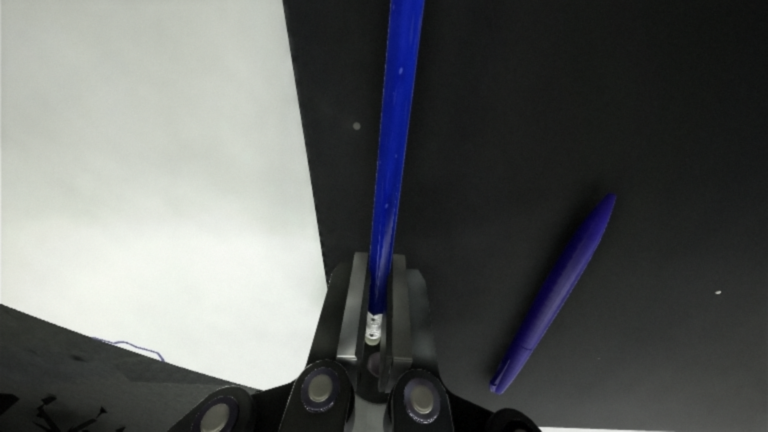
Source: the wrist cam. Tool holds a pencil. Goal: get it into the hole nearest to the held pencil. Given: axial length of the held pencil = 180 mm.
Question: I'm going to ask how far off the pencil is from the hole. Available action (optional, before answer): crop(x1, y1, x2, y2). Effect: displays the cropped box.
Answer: crop(290, 270, 430, 410)
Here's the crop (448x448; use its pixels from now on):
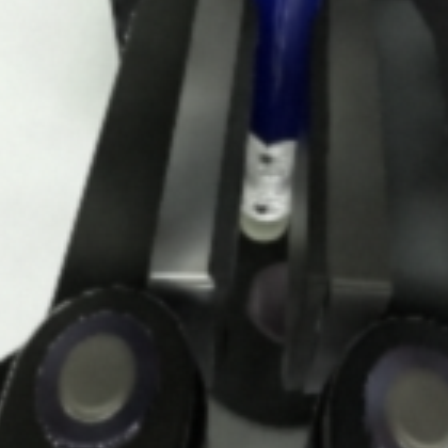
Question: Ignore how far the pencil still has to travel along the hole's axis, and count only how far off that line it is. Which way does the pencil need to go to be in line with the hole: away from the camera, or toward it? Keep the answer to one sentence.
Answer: It needs to go toward the camera.
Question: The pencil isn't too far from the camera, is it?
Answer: Yes, it is.
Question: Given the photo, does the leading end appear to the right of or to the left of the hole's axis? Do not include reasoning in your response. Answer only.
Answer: left
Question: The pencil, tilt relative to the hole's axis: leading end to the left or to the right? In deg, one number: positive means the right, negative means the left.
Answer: -1
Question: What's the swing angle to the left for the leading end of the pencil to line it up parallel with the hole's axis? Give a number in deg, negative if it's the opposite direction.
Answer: -1
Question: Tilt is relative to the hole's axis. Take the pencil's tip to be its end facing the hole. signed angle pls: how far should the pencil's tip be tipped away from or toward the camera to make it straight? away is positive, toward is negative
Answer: +6°
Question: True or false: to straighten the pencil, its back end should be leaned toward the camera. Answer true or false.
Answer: true
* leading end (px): (262, 228)
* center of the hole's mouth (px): (286, 300)
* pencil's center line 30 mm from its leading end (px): (283, 29)
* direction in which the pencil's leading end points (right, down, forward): [-0.09, 0.91, 0.41]
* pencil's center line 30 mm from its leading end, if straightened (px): (274, 49)
